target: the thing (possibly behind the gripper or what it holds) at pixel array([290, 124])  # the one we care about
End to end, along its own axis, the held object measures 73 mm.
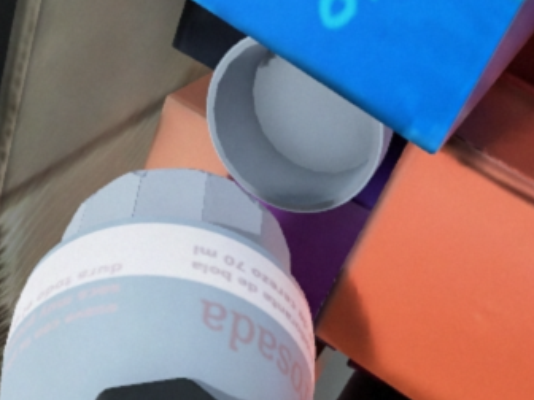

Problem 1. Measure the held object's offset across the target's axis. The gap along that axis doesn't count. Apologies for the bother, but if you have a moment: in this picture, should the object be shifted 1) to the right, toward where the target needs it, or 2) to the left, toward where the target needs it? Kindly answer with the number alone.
2
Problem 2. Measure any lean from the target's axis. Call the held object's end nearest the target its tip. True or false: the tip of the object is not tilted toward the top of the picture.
False
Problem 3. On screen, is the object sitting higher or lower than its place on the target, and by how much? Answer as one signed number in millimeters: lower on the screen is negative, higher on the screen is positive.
-4.7 mm
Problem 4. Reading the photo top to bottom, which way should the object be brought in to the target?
Toward the top
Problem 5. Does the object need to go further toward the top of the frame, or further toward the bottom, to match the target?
Further toward the top
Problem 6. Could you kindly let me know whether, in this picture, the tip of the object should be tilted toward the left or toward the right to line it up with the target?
The tip should be tilted toward the right.
